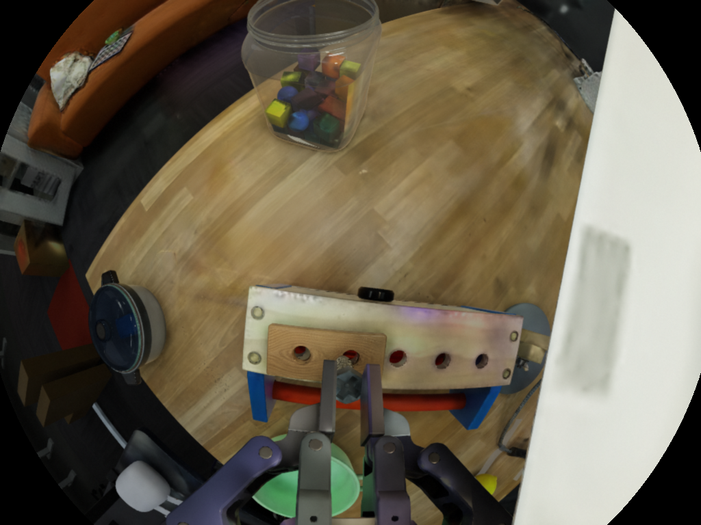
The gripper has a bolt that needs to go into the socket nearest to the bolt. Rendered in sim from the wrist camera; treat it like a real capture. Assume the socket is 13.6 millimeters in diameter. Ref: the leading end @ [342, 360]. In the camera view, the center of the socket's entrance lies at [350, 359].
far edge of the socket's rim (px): [352, 367]
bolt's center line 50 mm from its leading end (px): [347, 387]
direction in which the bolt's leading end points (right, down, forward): [-0.08, 0.08, 0.99]
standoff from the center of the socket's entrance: 0.54 cm
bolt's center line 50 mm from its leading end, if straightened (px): [346, 389]
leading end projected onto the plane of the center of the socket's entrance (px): [342, 358]
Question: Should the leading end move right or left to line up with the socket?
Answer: right
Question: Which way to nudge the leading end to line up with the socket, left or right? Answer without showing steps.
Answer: right
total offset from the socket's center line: 0.63 cm
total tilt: 1°
